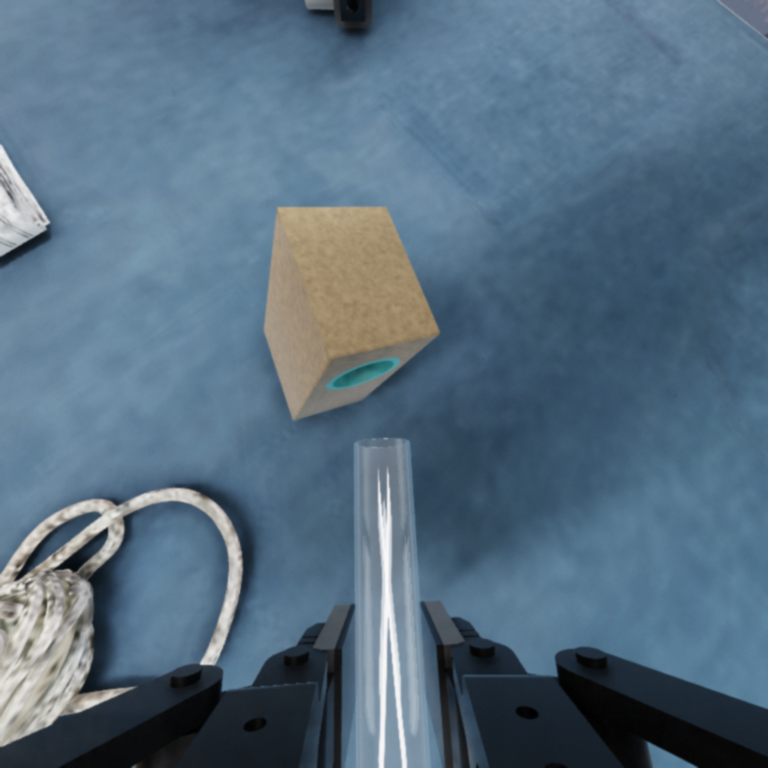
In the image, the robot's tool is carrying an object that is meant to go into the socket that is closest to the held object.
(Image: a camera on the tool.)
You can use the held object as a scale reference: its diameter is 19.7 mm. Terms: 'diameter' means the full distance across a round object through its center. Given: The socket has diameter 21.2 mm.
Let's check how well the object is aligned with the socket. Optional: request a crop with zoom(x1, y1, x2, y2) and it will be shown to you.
zoom(230, 320, 610, 700)
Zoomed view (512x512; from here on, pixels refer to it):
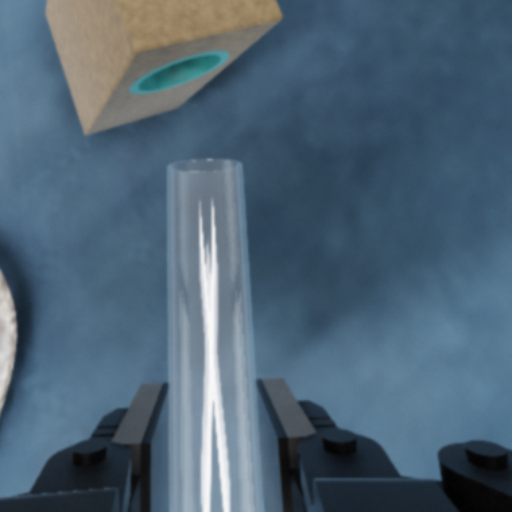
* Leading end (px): (204, 165)
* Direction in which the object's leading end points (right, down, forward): [-0.04, -0.94, 0.34]
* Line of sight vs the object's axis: 80 degrees

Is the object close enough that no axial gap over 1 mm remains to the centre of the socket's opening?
No
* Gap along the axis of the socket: 22.4 mm
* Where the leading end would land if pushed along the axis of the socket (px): (175, 86)
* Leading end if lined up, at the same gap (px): (212, 161)

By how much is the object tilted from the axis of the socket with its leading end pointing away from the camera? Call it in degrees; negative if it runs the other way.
+10

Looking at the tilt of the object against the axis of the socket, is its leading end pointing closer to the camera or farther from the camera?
Farther

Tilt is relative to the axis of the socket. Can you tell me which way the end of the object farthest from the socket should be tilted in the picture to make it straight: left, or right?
Right

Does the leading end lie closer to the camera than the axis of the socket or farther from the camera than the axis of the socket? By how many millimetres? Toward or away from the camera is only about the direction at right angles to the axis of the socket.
Farther, 13.3 mm

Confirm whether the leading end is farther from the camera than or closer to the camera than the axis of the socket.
Farther
